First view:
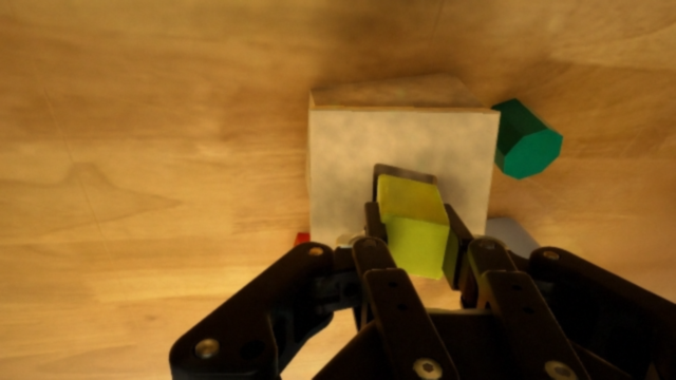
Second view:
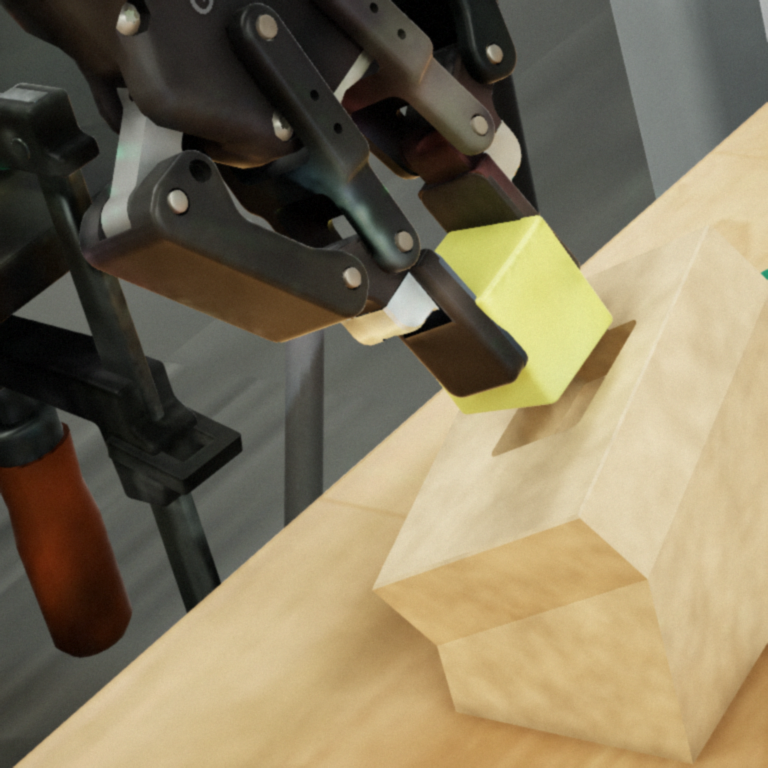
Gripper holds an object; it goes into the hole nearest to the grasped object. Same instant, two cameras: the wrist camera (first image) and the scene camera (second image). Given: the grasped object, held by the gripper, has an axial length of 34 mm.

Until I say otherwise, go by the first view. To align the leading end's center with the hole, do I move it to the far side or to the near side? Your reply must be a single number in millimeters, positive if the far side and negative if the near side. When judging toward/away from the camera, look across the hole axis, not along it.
0.2
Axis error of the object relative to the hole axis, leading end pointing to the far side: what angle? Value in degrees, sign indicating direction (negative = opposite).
-13
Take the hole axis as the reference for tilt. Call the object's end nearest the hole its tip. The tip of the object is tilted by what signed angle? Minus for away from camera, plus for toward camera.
+13°
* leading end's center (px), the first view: (405, 204)
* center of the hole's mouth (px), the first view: (403, 199)
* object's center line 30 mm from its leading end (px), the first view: (412, 242)
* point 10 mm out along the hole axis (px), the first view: (405, 206)
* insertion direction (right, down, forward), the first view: [0.08, -0.28, 0.96]
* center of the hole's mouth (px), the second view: (563, 388)
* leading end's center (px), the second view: (538, 367)
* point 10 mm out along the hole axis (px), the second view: (534, 362)
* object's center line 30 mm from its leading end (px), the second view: (472, 276)
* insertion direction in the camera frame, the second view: [0.70, 0.62, 0.35]
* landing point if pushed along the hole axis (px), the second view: (562, 389)
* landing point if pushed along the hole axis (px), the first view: (403, 199)
